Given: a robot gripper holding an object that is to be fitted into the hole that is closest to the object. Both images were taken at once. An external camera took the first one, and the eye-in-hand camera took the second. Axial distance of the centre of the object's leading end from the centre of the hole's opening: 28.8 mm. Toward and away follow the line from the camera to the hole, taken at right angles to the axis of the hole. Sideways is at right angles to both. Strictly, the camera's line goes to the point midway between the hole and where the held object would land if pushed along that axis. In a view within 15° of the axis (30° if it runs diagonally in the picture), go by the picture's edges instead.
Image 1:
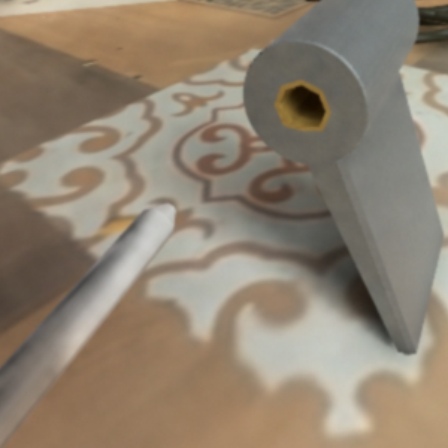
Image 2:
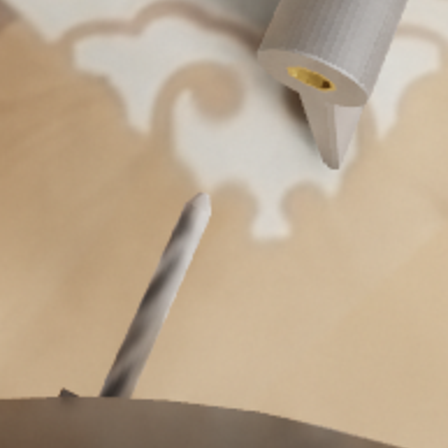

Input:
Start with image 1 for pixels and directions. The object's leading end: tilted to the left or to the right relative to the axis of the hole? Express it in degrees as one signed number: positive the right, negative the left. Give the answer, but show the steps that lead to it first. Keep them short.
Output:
Leading end at (170, 208)
30 mm back along its center line: (14, 392)
If it were straight, that would be at (5, 384)
The difference has a component of 11.1 px to the right
At about 10.06 px/mm, that's 11.1 / 10.06 = 1.1 mm
Its rear end leans asin(1.1 / 30) = 2° that way, so its leading end points to the left
Final answer: -2
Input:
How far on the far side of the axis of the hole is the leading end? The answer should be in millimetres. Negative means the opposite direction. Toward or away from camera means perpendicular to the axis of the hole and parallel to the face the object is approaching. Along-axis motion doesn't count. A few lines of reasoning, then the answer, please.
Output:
Image 1: leading end at (170, 208), hole at (302, 108)
Image 2: leading end at (204, 193), hole at (311, 79)
Let g be the gap along the axis, d the offset away from image 1's camera, and s the offset to the right in image 1
s ≈ -5.4 mm
In image 1 it looks 22.8 mm out along the axis: 0.56 g + 0.83 d + 0.05 s = 22.8
In image 2 it looks 27.8 mm out along the axis: 0.95 g + 0.2 d + 0.24 s = 27.8
Solving: g = 28.9 mm, d = 8.3 mm
Final answer: +8.3
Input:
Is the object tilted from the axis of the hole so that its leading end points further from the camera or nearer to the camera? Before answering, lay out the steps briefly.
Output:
If it were straight, the object would be seen about 53° from end-on
It's seen about 55° from end-on
Its rear end leans 55 - 53 = 2° further from the camera, so its leading end points nearer to the camera
Final answer: nearer
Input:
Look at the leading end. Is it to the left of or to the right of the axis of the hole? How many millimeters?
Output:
left, 5.4 mm
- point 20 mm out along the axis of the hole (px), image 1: (253, 169)
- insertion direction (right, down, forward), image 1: [0.40, -0.61, 0.68]
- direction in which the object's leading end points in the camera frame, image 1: [0.39, -0.65, 0.65]
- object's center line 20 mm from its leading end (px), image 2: (159, 296)
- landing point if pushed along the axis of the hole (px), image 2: (263, 61)
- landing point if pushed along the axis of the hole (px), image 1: (254, 117)
